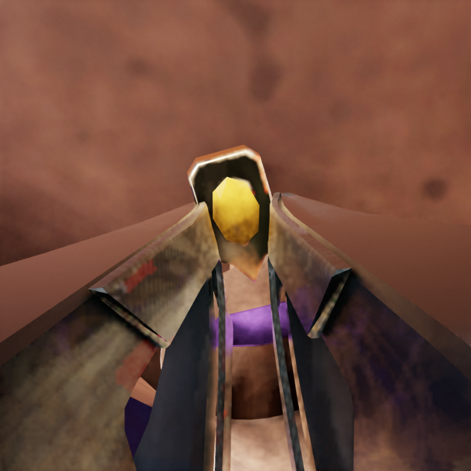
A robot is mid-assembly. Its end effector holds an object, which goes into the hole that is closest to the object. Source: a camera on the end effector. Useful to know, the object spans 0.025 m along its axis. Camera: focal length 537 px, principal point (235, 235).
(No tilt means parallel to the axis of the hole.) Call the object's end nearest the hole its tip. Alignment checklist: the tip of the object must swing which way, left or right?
right
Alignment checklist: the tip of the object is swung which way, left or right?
left
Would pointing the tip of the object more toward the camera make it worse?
Yes
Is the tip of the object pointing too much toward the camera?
Yes
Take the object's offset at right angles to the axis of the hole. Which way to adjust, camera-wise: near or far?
Near.
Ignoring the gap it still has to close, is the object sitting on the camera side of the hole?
No
